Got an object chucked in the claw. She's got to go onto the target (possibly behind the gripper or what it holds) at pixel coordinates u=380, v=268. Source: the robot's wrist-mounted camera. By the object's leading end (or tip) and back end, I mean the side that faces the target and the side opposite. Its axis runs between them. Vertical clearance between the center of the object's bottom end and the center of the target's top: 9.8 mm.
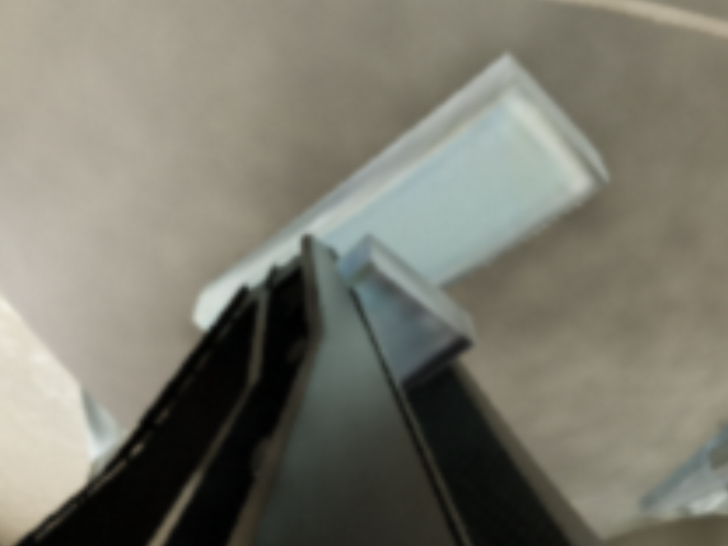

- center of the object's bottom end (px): [257, 403]
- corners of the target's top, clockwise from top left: [190, 320], [517, 79], [615, 188], [288, 382]
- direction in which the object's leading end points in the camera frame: [0.06, -0.38, 0.92]
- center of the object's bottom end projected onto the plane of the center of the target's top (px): [268, 351]
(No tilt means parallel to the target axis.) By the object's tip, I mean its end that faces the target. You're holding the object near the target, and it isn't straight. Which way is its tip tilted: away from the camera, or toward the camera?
away
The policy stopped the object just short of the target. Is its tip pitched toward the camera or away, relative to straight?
Its tip is pitched away from the camera.
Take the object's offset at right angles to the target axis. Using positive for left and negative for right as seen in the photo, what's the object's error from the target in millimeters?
+13.7 mm
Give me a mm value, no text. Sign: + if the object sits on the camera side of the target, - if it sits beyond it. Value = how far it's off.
-21.4
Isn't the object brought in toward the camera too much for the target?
No
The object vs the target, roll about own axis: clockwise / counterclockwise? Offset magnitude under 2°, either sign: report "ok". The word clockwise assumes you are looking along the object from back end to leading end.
ok
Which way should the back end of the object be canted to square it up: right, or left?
It should be canted left.
